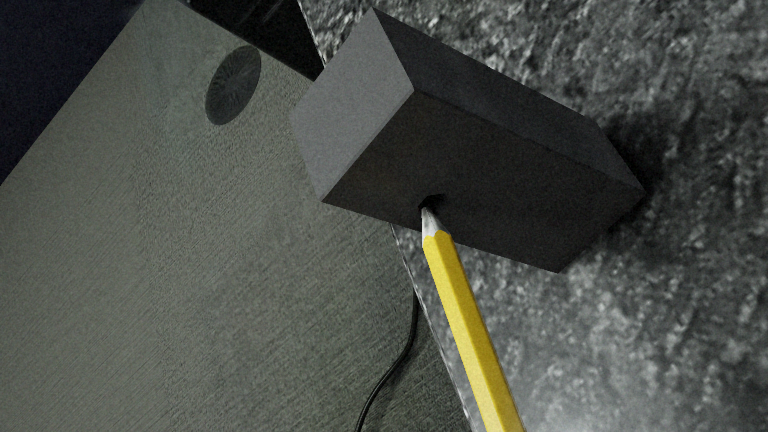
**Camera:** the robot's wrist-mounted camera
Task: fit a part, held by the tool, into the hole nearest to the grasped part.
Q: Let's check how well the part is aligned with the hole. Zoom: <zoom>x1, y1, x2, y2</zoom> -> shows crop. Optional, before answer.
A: <zoom>330, 170, 500, 340</zoom>
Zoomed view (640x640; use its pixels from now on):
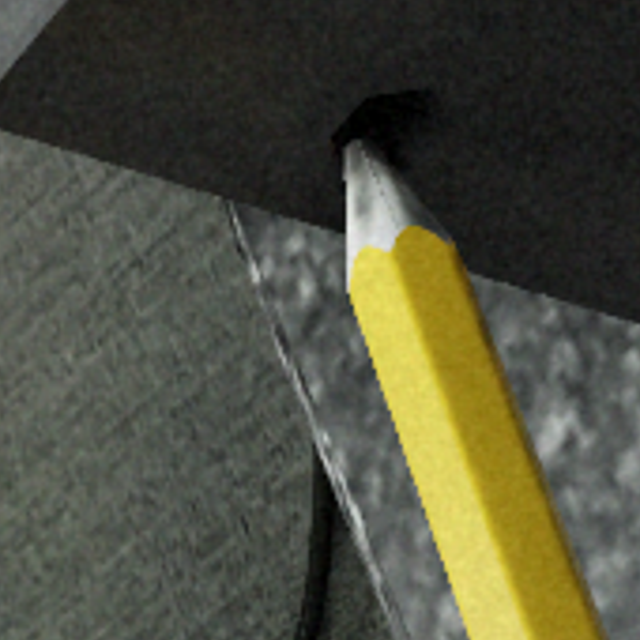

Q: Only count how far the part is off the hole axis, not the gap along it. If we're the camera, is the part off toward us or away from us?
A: toward us

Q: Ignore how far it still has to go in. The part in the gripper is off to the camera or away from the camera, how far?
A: To the camera, 1.9 mm.
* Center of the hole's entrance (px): (389, 133)
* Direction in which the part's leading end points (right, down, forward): [-0.23, -0.73, 0.64]
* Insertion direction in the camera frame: [-0.30, -0.72, 0.63]
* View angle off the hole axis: 52°
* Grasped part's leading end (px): (357, 143)

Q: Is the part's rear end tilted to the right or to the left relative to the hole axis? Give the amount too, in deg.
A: Left, 4°

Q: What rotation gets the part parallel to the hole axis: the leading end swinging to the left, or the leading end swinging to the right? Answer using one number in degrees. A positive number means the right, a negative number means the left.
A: -4
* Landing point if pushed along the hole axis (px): (351, 130)
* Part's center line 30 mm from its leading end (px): (498, 527)
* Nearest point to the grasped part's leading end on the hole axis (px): (396, 146)
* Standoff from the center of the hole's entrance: 1.2 mm
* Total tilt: 4°
